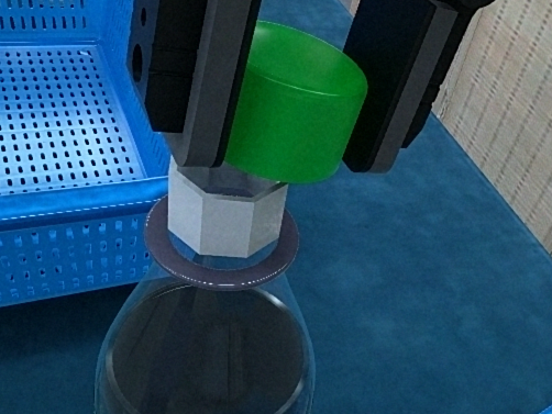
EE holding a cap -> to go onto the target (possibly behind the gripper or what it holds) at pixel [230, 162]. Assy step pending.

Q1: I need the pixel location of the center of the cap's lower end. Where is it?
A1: [268, 139]
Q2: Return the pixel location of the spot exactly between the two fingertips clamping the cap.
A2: [283, 119]
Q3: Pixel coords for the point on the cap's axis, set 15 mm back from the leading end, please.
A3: [289, 73]
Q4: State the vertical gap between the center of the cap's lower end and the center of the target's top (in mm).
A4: 5.6 mm
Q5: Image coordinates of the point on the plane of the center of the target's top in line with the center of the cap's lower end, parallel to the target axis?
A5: [265, 160]
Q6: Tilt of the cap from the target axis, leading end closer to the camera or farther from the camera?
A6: Closer
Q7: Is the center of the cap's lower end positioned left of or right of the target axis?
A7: Right
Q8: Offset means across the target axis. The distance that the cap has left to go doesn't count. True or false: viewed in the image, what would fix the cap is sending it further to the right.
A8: False
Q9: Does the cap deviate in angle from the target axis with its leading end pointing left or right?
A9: Left
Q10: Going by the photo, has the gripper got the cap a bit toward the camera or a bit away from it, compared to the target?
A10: A bit away from the camera, 2.3 mm.
